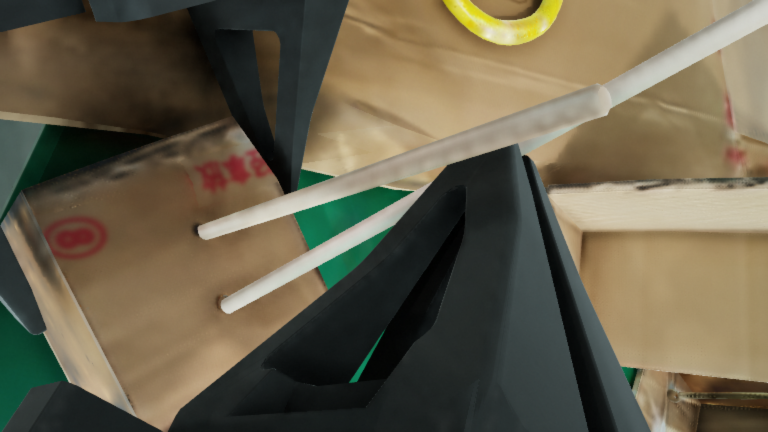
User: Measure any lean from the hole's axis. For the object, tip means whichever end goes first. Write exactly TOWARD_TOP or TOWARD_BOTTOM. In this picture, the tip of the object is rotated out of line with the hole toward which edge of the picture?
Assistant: TOWARD_BOTTOM

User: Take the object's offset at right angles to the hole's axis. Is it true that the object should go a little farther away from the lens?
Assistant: Yes

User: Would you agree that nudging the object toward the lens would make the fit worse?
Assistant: Yes

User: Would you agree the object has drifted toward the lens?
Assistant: Yes

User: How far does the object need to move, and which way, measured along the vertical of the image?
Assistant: 1.2 mm toward the top

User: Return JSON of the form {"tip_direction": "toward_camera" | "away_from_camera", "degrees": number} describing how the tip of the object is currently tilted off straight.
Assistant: {"tip_direction": "toward_camera", "degrees": 15}

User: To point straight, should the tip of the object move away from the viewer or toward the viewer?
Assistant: away
